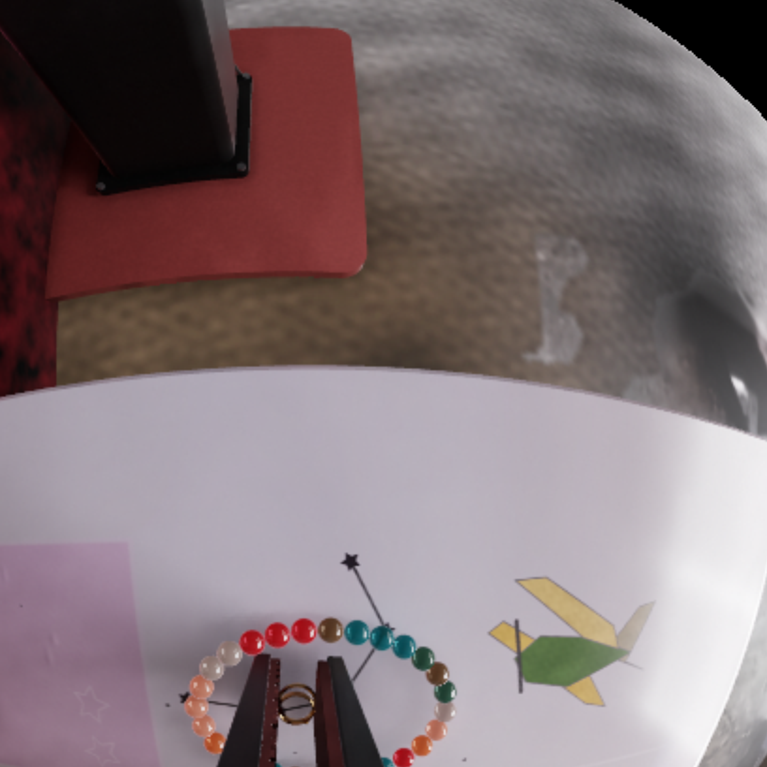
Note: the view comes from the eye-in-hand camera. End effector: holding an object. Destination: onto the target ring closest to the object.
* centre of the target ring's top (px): (296, 711)
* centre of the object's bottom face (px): (295, 703)
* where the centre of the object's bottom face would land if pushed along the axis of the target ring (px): (295, 694)
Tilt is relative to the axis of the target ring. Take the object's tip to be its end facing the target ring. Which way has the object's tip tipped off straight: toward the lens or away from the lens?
Away from the lens, by 22.1°.
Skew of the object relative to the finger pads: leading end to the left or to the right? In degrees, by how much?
Unclear from this view: somewhere between 41.0° left and 15.0° right. I'd look again from closer, or from another side.
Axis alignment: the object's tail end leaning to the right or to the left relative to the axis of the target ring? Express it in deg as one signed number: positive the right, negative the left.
1.0
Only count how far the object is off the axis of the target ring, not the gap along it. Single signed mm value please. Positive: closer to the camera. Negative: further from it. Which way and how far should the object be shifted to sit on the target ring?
-6.5
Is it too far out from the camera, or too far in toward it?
Too far in toward the camera, 6.5 mm.
